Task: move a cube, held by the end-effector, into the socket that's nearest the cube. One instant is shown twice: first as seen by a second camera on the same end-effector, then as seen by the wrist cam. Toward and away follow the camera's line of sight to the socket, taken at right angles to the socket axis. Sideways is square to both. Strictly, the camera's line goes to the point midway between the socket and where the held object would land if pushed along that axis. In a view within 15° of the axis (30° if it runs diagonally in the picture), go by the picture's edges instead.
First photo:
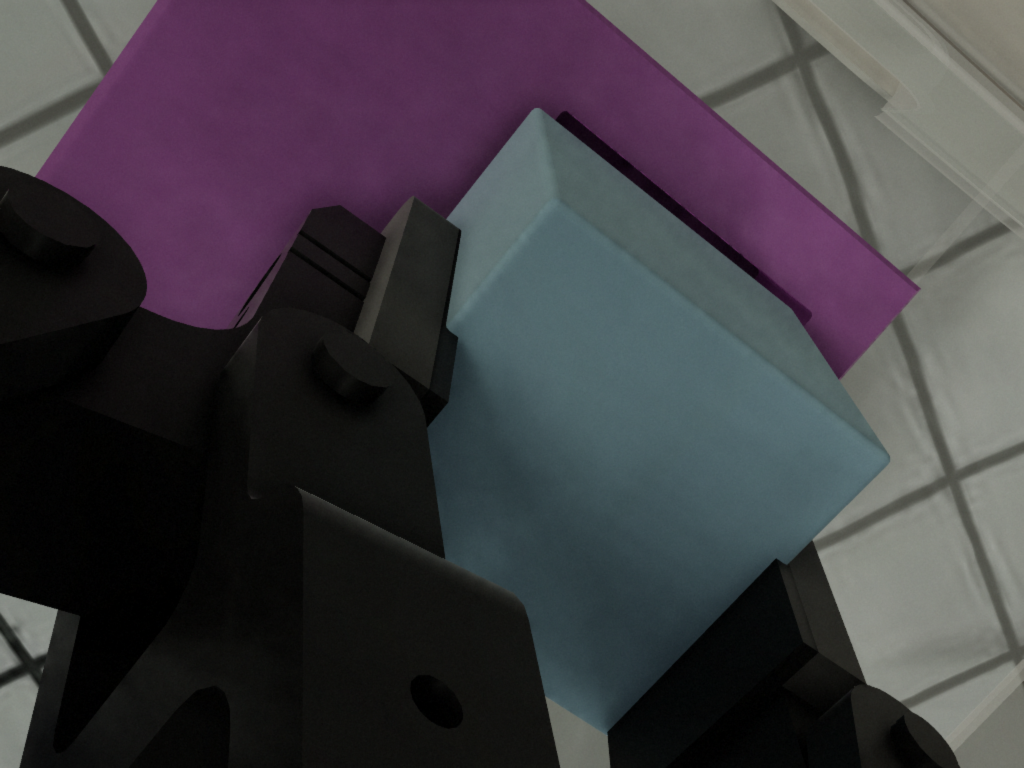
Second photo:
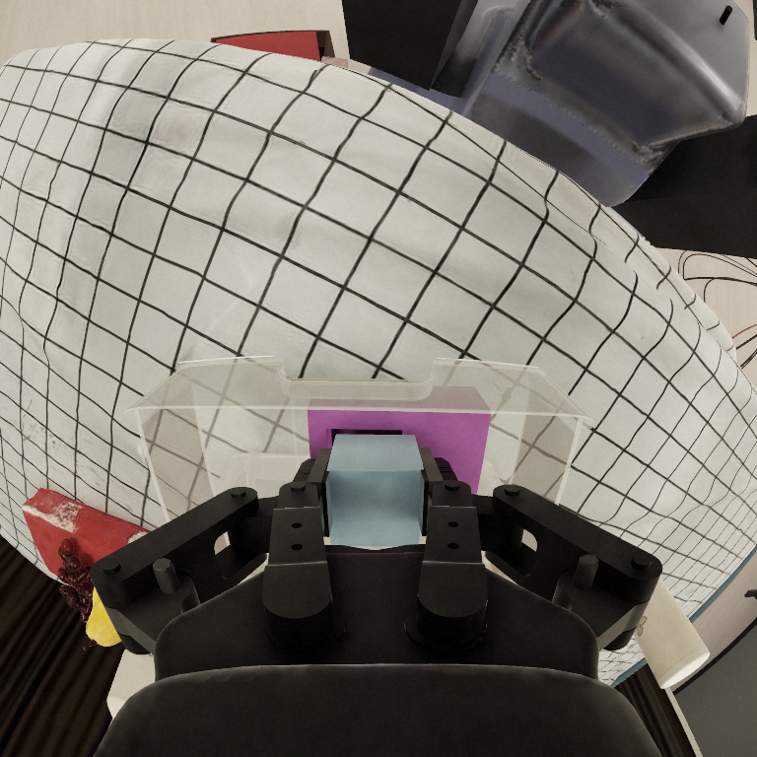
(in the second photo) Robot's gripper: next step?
Swing the cube's tail end 7 deg to the far side, pivoting on its leading end. Move the cube 4.3 mm left. Then guide it straight in.

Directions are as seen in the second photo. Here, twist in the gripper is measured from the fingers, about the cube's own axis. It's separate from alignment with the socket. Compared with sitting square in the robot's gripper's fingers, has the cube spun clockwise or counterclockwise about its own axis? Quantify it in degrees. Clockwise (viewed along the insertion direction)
1 deg clockwise
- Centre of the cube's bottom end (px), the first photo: (561, 337)
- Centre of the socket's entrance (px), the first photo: (586, 344)
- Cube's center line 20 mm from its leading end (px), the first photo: (573, 416)
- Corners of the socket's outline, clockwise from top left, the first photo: (564, 108), (814, 314), (606, 553), (354, 375)
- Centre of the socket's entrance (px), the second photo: (365, 463)
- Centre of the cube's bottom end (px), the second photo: (374, 469)
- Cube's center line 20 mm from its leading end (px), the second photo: (375, 491)
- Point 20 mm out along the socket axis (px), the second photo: (364, 489)
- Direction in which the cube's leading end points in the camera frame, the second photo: [-0.01, -0.22, 0.97]
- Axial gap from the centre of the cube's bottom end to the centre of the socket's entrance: 5.1 mm
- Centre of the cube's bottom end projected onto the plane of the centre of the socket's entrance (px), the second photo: (374, 463)
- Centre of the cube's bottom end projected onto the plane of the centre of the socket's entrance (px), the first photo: (555, 324)

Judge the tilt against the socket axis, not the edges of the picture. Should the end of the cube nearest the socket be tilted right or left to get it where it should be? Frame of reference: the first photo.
left

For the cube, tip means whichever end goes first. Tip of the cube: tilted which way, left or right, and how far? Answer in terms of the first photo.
6° to the right
